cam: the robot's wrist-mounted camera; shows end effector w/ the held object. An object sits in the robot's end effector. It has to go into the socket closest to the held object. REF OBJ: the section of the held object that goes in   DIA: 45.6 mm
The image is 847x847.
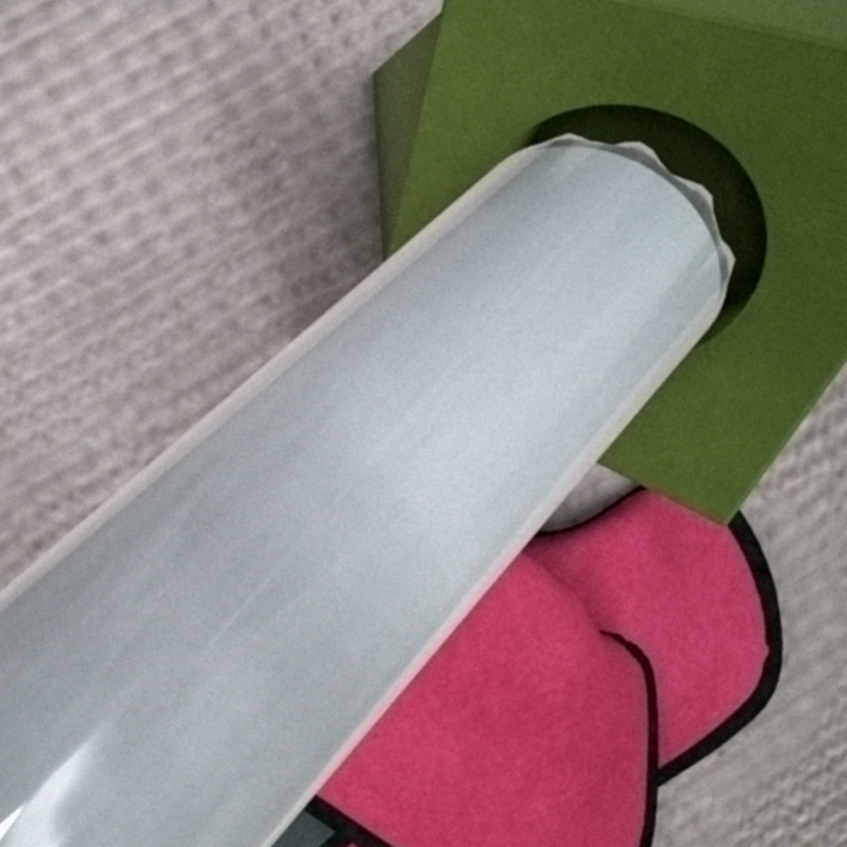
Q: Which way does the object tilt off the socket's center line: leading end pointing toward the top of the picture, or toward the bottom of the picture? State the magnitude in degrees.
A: 11° up

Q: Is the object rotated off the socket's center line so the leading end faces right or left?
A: right

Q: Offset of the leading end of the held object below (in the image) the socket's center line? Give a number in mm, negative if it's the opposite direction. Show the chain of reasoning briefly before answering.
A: Leading end at [595, 247], socket at [602, 243]
Gap along the axis ≈ 7.4 mm
Pushed straight in, it lands at [611, 232]
Its miss has a component of 13.5 px toward the top of the picture
Scale that way ≈ 5.08 px/mm
Offset = 13.5 / 5.08 = 2.7 mm
So: -2.7

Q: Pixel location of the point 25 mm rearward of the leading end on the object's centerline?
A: [519, 323]

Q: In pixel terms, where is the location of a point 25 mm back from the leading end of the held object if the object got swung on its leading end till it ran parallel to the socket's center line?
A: [533, 304]

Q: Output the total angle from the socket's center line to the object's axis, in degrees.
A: 11
